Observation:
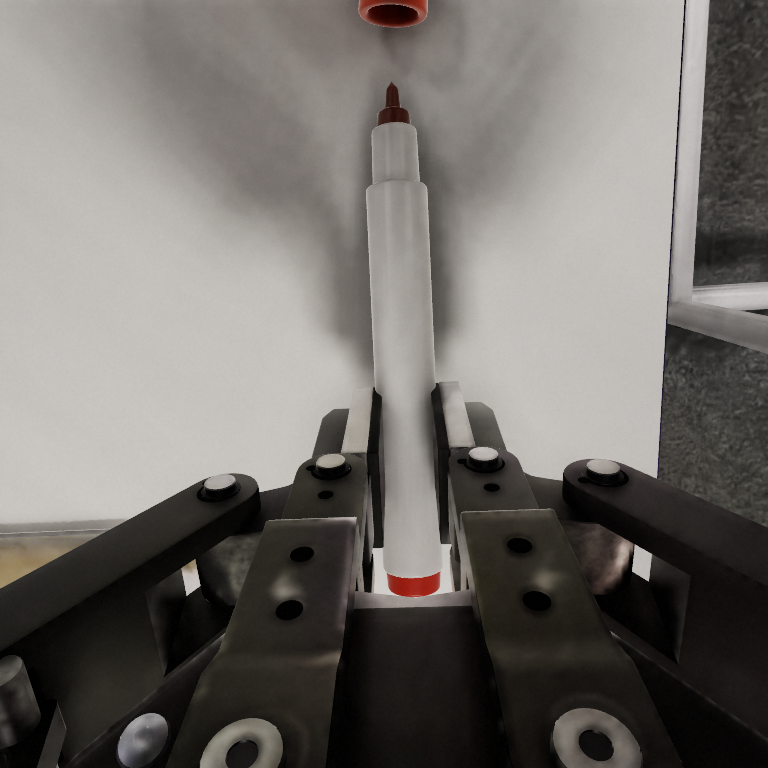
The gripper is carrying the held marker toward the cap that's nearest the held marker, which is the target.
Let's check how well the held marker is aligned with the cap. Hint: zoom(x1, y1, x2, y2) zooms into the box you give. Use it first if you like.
zoom(270, 0, 520, 250)
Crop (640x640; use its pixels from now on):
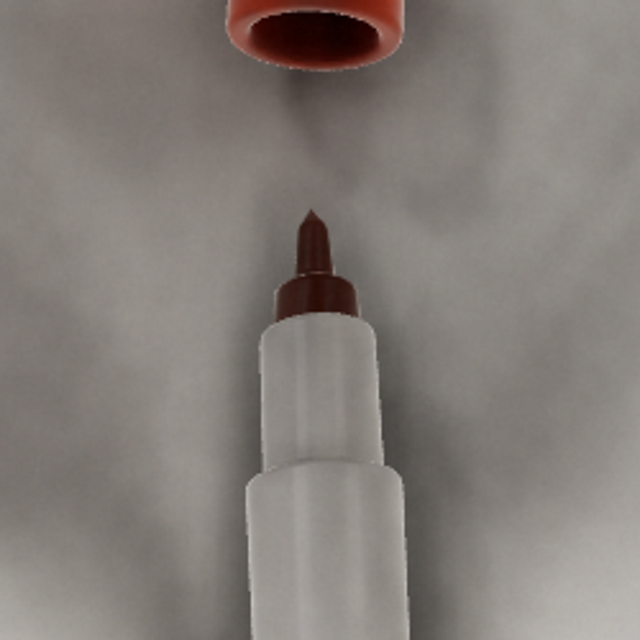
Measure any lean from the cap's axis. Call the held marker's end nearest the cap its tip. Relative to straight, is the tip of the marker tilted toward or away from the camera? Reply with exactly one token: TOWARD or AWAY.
AWAY
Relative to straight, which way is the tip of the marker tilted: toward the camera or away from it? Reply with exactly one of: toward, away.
away
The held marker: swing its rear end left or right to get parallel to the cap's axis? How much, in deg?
4.8° left
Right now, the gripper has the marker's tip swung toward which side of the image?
Left
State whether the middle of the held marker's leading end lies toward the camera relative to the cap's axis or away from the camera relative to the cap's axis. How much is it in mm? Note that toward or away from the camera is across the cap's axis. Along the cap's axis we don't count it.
0 mm
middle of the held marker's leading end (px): (311, 208)
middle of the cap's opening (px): (314, 39)
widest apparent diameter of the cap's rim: 128 px
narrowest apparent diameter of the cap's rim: 50 px
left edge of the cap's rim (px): (249, 36)
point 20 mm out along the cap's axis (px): (305, 273)
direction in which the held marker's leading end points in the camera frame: [-0.05, -1.00, -0.03]
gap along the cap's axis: 14 mm
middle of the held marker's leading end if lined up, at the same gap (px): (307, 209)
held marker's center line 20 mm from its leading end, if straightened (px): (302, 430)
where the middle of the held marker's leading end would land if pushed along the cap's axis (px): (318, 37)
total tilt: 13.6°
